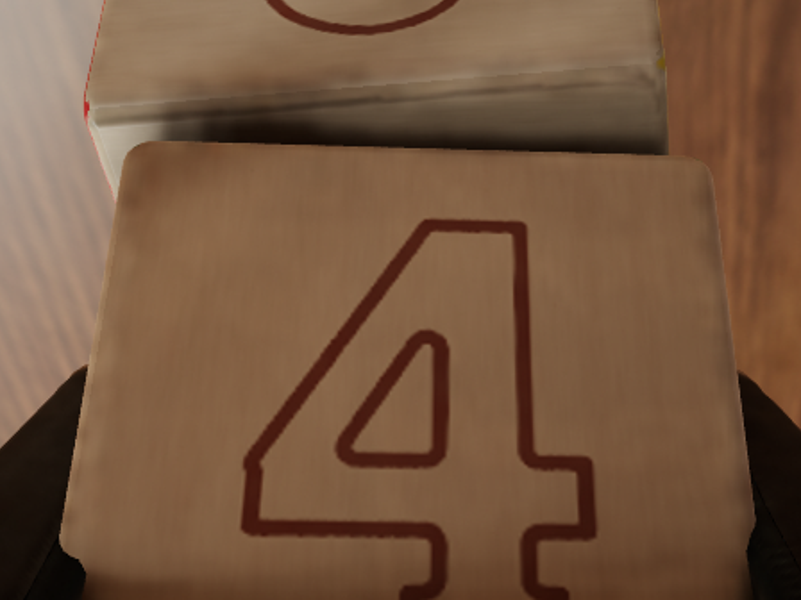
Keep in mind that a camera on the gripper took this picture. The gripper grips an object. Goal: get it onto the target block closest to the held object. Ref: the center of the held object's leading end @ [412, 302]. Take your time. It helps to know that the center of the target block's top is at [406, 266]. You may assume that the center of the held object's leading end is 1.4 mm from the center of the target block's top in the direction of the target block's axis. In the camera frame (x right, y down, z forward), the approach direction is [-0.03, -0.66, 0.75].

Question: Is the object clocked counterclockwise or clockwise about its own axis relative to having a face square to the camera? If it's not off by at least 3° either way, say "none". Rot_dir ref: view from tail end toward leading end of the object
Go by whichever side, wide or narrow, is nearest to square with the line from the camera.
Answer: none
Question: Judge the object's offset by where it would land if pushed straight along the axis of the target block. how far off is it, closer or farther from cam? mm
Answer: farther, 2 mm
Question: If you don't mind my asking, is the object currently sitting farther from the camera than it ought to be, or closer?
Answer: farther
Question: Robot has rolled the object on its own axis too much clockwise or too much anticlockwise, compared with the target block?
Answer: clockwise
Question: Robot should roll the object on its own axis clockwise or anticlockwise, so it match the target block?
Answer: anticlockwise
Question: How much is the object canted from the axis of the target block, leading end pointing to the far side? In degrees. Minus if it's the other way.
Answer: -4
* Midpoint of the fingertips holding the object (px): [409, 462]
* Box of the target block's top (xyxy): [72, 62, 682, 431]
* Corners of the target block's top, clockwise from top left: [72, 110], [670, 62], [682, 394], [192, 431]
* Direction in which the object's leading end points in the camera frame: [-0.02, -0.71, 0.70]
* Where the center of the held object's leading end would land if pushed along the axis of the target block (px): [413, 282]
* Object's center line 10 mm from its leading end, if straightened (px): [410, 461]
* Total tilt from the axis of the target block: 4°
